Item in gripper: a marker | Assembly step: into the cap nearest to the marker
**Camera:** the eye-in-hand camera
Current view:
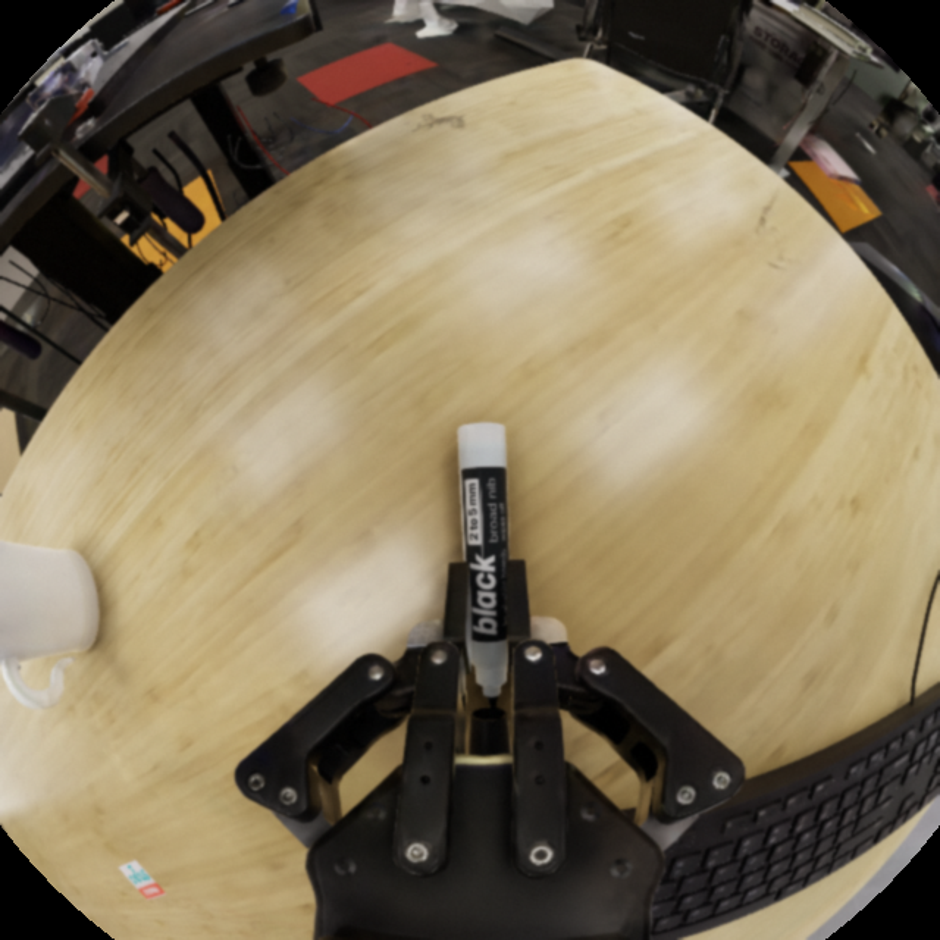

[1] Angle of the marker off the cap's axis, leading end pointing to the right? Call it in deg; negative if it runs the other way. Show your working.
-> Leading end at x=492, y=708
50 mm back along its center line: x=488, y=591
If it were straight, that would be at x=489, y=590
The difference has a component of 1.2 px to the left
At about 2.61 px/mm, that's 1.2 / 2.61 = 0.5 mm
Its tail end leans asin(0.5 / 50) = 1° that way, so its leading end points to the right
Final answer: 1

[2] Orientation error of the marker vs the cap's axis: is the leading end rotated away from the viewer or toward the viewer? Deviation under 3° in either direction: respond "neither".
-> away
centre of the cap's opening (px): x=488, y=713
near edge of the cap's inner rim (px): x=488, y=720
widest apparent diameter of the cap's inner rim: 33 px
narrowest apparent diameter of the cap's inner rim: 12 px
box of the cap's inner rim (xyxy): [472, 707, 505, 720]
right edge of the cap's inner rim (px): x=505, y=713
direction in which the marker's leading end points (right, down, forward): [0.04, 0.99, -0.11]
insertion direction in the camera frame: [0.03, 0.98, -0.19]
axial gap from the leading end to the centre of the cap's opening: 1.5 mm
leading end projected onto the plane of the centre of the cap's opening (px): x=492, y=712
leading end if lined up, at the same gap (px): x=488, y=710
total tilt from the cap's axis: 5°
